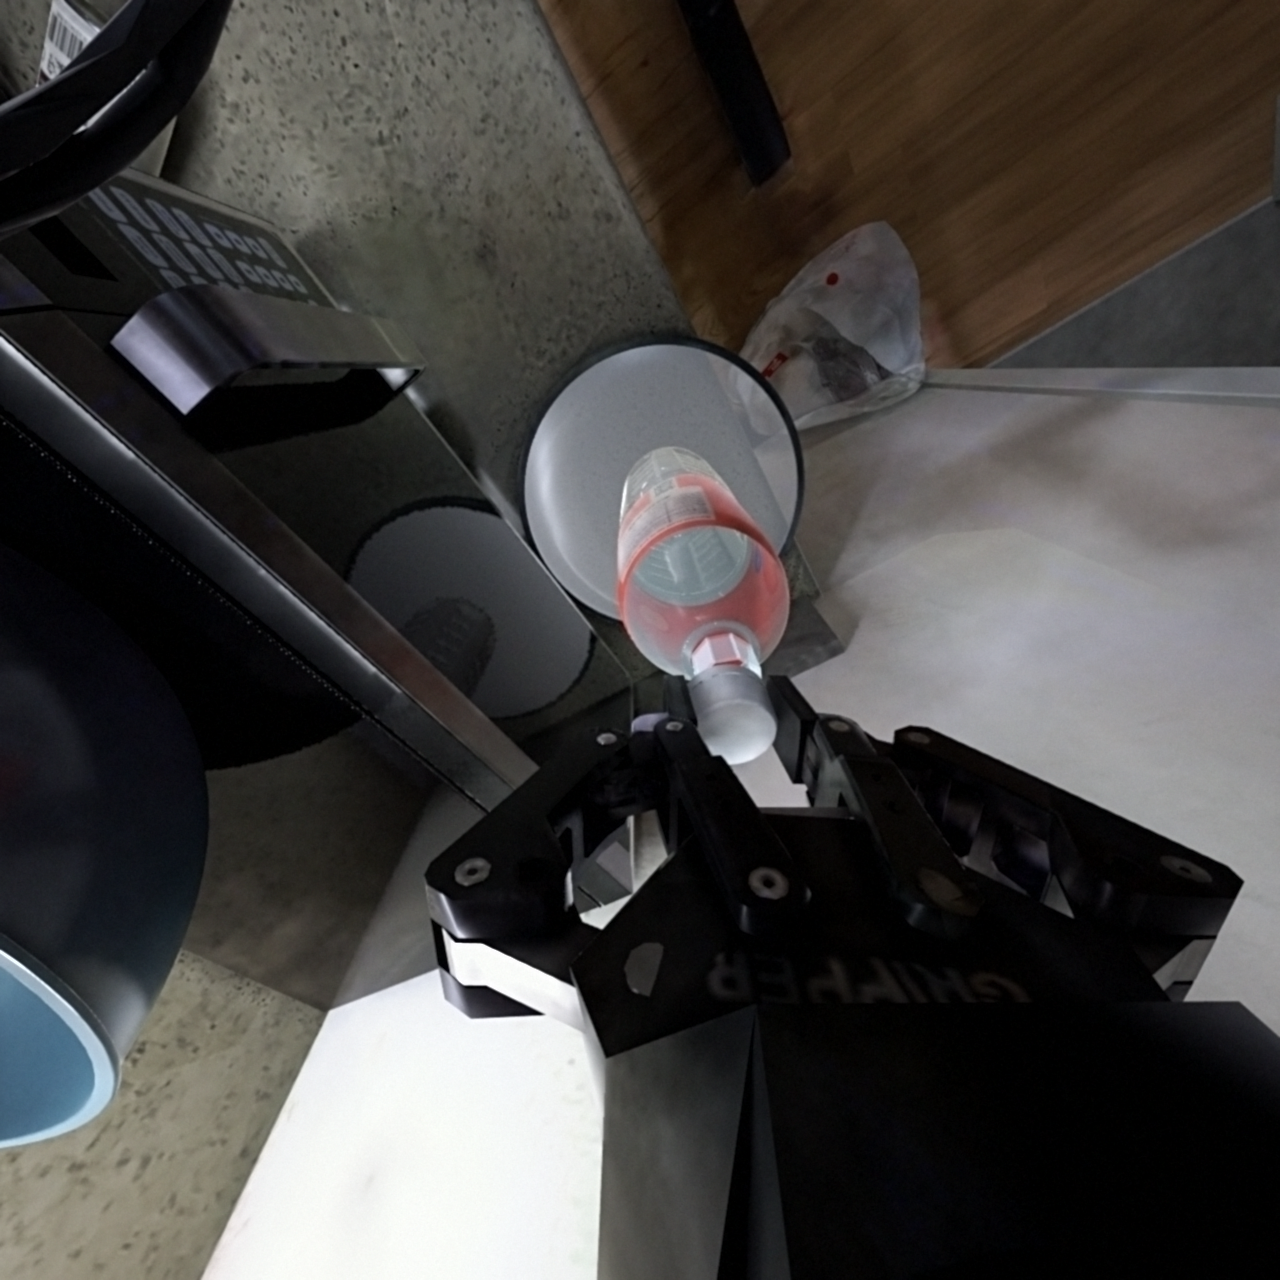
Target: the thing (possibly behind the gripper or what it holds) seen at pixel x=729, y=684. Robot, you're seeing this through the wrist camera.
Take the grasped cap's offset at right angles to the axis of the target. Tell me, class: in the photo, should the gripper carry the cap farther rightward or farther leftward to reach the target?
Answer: It should carry it farther rightward.

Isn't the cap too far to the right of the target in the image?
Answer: No

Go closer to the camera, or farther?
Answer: Closer.

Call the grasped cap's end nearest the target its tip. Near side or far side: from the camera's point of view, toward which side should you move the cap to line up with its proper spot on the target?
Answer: Near side

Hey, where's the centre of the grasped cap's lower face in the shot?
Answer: [723, 697]

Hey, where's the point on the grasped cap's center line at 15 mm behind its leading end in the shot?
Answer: [731, 725]

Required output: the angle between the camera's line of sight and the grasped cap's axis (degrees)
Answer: 42

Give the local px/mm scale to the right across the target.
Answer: 2.7

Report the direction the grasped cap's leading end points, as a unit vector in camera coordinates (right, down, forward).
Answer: [-0.02, -0.54, 0.84]

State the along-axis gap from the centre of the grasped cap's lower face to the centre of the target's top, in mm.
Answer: 3.5

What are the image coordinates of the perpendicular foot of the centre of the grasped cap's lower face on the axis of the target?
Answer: [730, 690]

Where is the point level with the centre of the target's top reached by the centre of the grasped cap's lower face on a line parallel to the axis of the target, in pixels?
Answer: [722, 691]

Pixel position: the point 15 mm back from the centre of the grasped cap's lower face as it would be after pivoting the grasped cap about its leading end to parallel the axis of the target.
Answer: [730, 723]

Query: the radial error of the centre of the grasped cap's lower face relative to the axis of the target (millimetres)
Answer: 4.0
